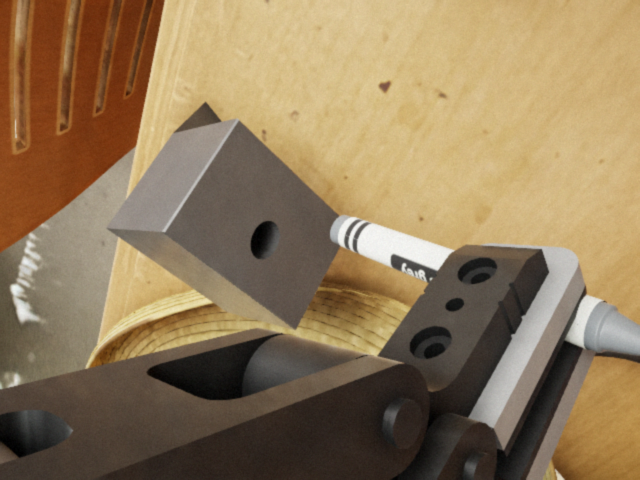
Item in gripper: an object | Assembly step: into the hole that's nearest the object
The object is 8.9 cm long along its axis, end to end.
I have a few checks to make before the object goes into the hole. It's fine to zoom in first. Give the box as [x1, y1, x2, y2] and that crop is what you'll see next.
[200, 110, 470, 380]
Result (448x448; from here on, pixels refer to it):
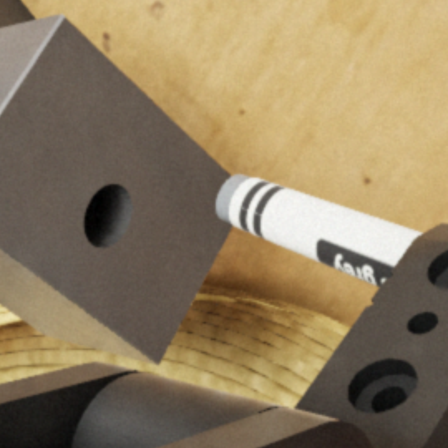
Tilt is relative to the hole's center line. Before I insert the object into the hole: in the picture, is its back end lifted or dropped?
Dropped
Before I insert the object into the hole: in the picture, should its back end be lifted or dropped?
Lifted
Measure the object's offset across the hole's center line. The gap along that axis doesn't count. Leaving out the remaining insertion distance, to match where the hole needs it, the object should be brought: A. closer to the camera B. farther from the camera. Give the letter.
A
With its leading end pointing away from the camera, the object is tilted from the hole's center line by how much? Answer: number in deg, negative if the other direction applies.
+6
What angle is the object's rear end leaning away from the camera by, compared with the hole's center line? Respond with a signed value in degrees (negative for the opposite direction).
-6
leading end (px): (230, 196)
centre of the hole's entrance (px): (108, 215)
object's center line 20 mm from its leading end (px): (305, 224)
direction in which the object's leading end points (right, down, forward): [-0.53, -0.22, 0.82]
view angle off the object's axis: 36 degrees
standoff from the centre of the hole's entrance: 27.4 mm
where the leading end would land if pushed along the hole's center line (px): (133, 192)
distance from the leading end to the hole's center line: 7.0 mm
